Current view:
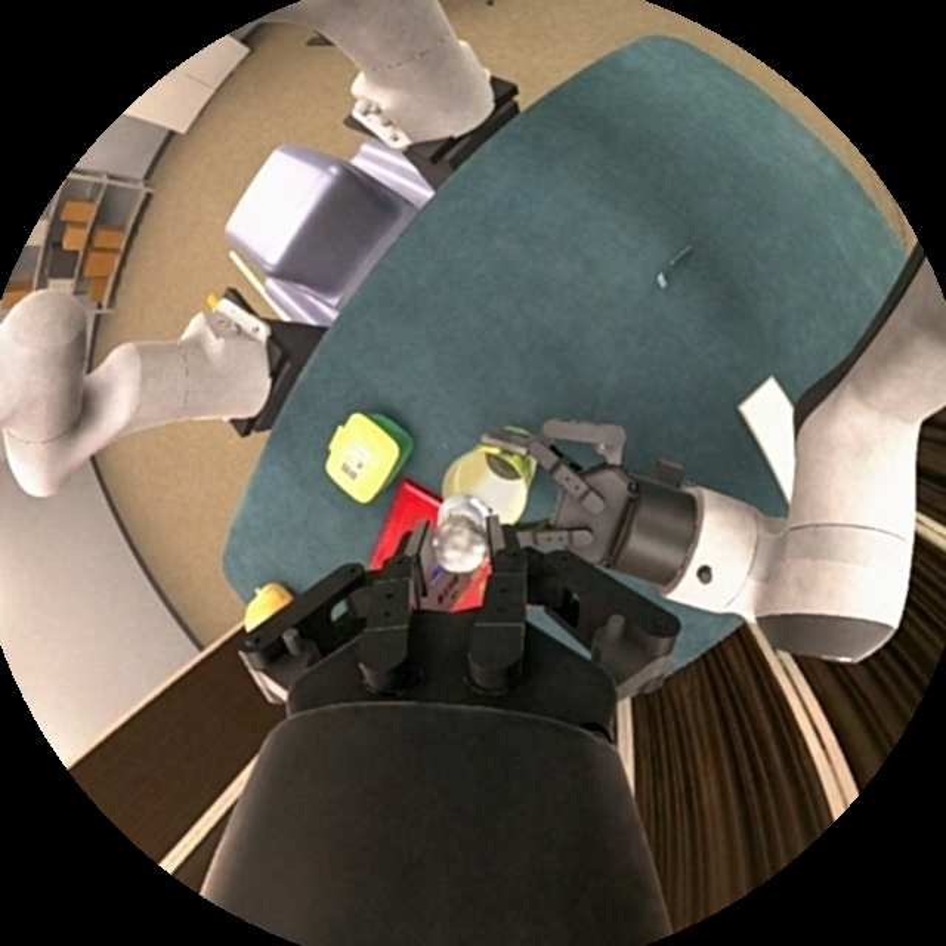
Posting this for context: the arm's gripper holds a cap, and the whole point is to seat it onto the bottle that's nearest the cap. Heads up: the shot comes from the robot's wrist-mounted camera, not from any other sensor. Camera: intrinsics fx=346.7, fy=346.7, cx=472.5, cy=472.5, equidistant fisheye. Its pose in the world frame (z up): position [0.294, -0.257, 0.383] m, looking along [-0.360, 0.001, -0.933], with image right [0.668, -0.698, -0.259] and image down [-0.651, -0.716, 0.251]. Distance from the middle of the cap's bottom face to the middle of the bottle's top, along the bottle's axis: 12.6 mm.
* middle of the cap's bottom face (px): (460, 539)
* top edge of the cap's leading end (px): (460, 514)
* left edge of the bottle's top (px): (437, 525)
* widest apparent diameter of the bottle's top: 45 px
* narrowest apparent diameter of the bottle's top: 39 px
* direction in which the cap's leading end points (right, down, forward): [0.00, -0.20, 0.98]
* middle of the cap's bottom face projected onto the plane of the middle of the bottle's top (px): (467, 530)
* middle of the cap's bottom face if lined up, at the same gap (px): (451, 537)
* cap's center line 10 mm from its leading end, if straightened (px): (454, 548)

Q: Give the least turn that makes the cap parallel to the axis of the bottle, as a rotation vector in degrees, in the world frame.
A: [-9, -13, 0]

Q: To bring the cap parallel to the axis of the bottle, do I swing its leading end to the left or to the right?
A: right

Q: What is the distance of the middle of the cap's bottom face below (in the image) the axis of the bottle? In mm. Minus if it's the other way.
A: 1

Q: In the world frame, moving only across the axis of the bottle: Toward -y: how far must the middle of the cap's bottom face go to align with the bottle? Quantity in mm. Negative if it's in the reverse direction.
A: -4
